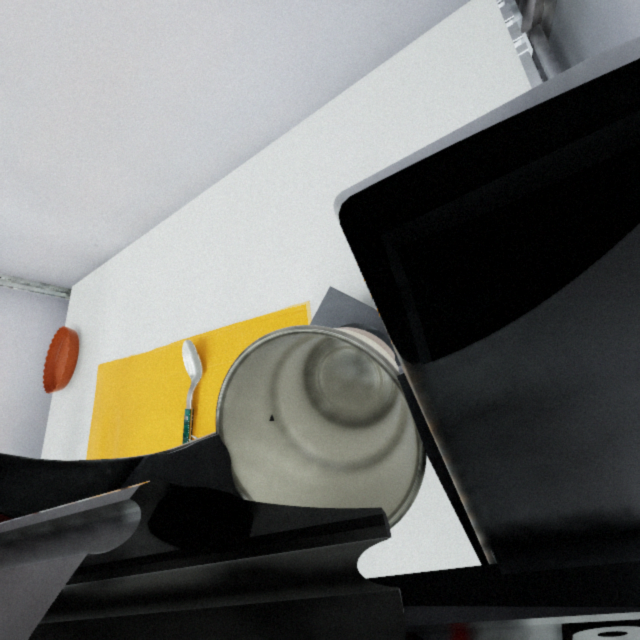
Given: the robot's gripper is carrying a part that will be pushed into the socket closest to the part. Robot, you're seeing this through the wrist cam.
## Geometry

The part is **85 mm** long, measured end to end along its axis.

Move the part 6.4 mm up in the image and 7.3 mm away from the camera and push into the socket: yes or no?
No. Swing the part's back end 12.8° up in the image and 14.4° away from the camera, pivoting on its leading end. Then make that move, and guide it straight in.
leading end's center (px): (348, 378)
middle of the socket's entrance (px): (352, 369)
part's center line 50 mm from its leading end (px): (331, 403)
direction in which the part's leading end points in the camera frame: [0.28, -0.02, 0.96]
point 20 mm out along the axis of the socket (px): (341, 368)
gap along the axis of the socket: 23.4 mm
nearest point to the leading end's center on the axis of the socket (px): (339, 368)
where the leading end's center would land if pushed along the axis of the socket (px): (362, 377)
